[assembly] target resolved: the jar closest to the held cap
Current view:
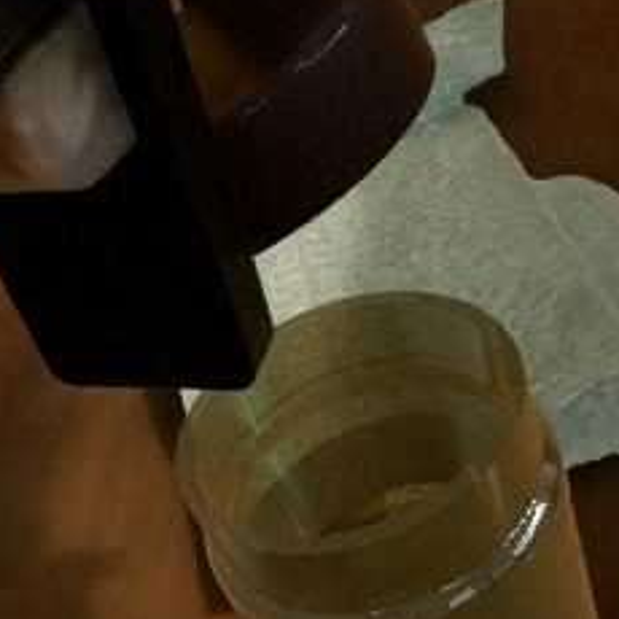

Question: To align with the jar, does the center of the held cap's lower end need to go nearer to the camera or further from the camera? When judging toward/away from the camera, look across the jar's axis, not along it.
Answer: Nearer

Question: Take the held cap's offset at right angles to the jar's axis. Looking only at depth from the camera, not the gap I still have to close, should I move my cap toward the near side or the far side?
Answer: Toward the near side.

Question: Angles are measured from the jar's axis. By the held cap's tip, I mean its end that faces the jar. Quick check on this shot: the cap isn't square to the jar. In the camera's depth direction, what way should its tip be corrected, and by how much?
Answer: Away from the camera, 5°

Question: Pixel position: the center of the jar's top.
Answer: (341, 406)

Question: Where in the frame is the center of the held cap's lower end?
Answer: (247, 160)

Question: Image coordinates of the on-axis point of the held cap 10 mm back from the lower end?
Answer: (196, 79)

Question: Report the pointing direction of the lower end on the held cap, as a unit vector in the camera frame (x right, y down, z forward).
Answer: [0.50, 0.66, 0.56]

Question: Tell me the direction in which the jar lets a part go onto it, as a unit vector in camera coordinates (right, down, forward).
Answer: [0.33, 0.68, 0.65]

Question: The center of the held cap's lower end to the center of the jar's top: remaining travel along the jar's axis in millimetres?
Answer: 20.5 mm

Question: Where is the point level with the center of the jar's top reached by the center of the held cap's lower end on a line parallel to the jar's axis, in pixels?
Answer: (306, 308)
